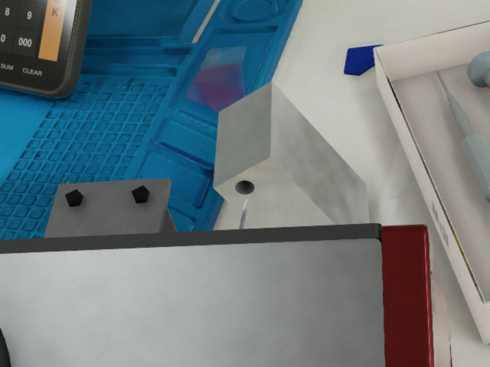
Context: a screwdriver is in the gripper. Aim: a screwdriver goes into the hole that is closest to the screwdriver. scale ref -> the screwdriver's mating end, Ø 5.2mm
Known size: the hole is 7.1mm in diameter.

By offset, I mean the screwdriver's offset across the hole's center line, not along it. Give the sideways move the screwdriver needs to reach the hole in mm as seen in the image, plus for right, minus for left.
-1.1 mm

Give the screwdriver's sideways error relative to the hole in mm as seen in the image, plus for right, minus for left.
+1.1 mm

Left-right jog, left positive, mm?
1.1 mm

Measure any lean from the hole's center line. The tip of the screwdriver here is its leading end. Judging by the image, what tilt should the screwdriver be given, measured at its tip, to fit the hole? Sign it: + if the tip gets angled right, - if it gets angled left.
-6°

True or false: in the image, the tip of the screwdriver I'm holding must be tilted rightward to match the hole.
False

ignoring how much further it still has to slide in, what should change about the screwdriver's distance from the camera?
make it farther

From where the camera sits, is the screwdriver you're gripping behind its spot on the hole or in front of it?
In front
